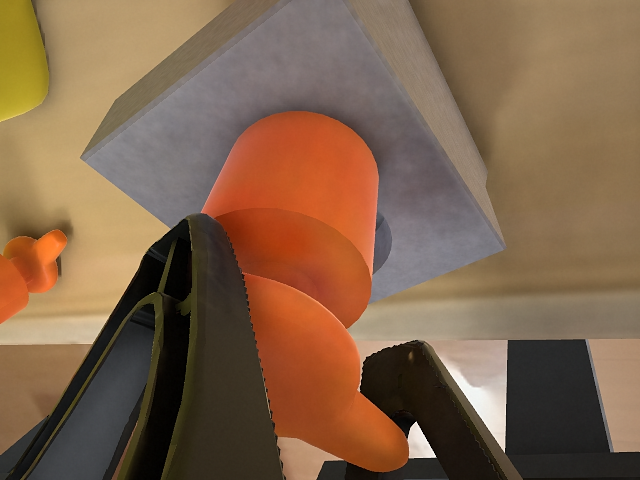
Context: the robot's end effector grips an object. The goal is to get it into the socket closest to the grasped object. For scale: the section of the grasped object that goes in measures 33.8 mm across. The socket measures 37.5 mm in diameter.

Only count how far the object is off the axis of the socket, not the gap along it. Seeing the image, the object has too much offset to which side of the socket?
The left
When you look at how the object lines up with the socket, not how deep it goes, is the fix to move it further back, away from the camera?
Yes
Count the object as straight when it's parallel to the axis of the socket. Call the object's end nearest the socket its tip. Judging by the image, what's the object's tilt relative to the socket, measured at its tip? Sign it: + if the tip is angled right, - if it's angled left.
4°
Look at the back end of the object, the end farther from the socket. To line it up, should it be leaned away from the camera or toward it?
Away
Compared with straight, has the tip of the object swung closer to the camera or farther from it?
farther
